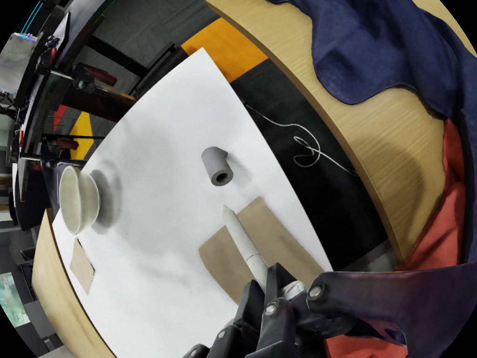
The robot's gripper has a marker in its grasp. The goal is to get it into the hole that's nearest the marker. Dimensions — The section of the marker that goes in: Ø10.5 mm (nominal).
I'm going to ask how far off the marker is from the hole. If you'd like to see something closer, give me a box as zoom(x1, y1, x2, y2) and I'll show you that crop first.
zoom(170, 170, 270, 270)
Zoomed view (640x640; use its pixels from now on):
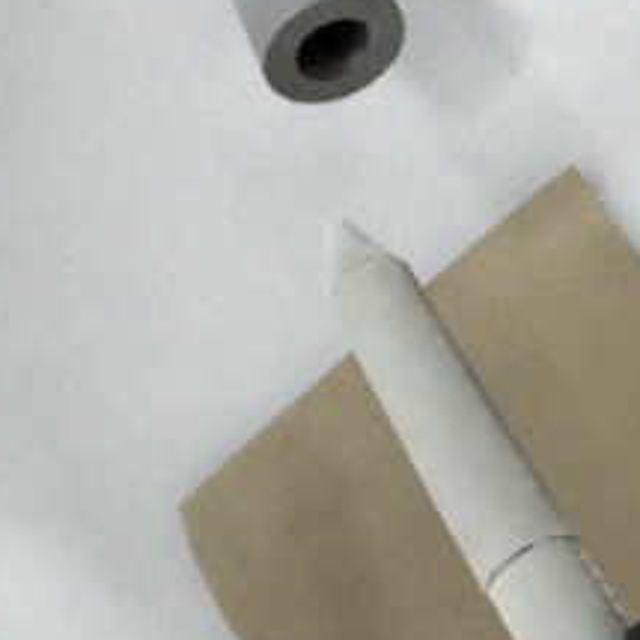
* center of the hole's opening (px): (335, 50)
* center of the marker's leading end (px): (337, 228)
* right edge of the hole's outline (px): (372, 33)
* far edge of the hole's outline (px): (345, 75)
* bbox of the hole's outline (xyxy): [295, 19, 373, 80]
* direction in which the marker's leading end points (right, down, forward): [-0.42, -0.54, 0.73]
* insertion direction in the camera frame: [-0.39, -0.68, 0.63]
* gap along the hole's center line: 33.0 mm
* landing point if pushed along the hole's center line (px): (259, 47)
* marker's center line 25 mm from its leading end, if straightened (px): (413, 396)

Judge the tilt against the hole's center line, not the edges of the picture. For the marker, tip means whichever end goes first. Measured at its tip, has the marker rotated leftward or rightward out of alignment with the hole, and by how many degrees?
Leftward, 4°

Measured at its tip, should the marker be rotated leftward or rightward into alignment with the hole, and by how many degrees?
Rightward, 4°

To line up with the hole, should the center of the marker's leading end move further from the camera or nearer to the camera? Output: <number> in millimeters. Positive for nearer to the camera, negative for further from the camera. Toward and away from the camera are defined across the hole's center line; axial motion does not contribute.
-7.4

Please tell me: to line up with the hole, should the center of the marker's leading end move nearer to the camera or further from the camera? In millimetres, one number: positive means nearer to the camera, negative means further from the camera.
-7.4

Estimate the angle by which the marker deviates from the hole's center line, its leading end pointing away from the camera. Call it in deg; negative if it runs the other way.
+9

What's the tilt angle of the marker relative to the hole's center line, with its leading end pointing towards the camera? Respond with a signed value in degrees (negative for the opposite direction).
-9
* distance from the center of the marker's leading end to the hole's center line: 12.2 mm
